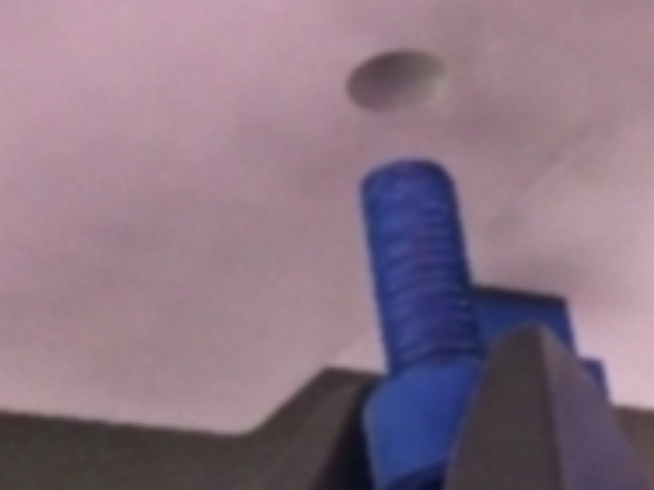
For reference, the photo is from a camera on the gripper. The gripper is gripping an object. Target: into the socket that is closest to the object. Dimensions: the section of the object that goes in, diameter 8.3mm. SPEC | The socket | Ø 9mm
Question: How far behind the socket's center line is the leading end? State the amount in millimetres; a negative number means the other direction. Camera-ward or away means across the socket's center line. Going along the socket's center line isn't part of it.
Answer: 2.4
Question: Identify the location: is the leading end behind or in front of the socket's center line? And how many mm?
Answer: 2.4 mm behind
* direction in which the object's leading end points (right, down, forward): [-0.15, -0.85, 0.50]
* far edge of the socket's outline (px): (402, 112)
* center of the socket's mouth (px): (397, 83)
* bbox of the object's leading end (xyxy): [359, 158, 453, 210]
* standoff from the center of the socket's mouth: 9.1 mm
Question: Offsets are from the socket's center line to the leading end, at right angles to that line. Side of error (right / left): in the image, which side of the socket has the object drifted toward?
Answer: Left
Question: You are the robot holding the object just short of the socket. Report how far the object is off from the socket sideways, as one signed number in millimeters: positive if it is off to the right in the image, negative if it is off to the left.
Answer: -0.7 mm
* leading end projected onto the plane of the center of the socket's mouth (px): (392, 100)
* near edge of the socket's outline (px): (392, 53)
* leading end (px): (406, 185)
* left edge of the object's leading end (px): (359, 193)
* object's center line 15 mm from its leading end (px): (433, 337)
